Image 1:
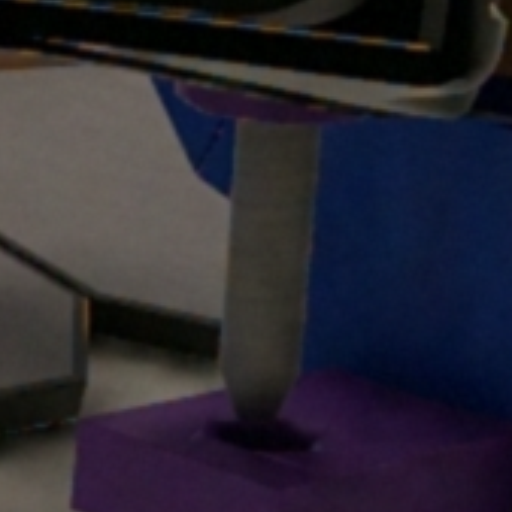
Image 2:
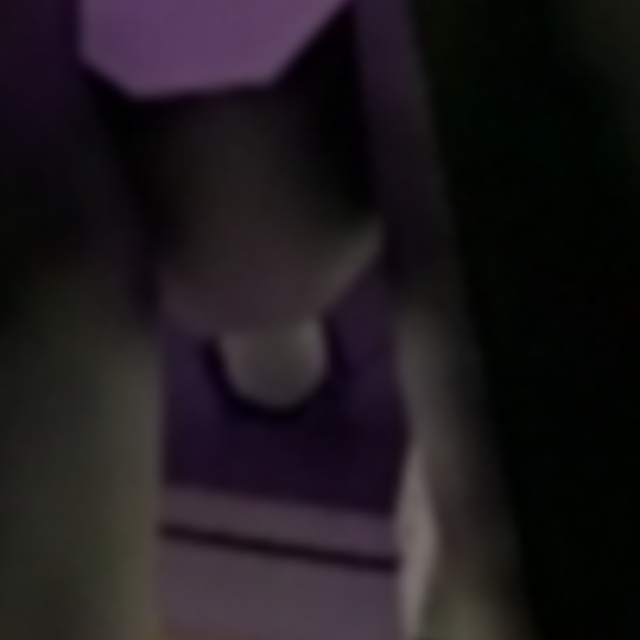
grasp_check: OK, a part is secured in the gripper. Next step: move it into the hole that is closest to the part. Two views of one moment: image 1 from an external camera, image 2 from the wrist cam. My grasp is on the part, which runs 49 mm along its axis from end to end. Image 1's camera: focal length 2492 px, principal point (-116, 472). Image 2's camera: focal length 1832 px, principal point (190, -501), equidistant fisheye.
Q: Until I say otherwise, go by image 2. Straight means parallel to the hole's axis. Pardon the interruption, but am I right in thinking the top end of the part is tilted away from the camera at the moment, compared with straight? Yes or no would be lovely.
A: No
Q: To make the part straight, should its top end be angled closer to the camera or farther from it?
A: It should be angled farther from the camera.
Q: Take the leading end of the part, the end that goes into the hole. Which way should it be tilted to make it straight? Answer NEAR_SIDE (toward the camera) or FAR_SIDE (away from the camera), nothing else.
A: NEAR_SIDE
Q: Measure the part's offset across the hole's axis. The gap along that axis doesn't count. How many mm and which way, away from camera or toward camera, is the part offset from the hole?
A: 2.4 mm toward the camera.
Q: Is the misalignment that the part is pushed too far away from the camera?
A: No
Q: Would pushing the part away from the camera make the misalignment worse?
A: No
